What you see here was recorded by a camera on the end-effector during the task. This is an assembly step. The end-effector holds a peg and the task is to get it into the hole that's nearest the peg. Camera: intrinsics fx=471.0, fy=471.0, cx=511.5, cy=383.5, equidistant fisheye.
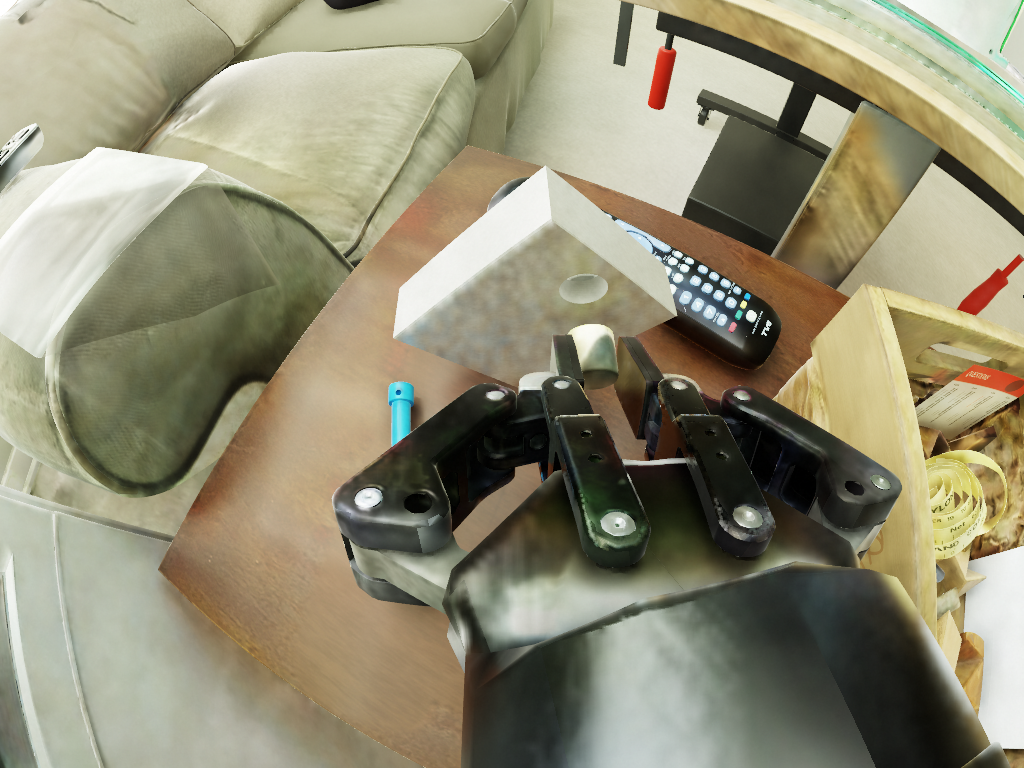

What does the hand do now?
Shift the peg 7 mm towards the camera. Then guide it straight in.
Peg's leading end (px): (589, 334)
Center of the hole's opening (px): (583, 289)
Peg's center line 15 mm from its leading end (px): (593, 369)
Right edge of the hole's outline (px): (608, 286)
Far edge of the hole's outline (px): (585, 303)
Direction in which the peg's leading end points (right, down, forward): [-0.02, -0.91, 0.42]
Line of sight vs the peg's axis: 60°
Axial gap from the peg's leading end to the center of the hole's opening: 17 mm
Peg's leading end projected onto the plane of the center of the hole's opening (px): (585, 299)
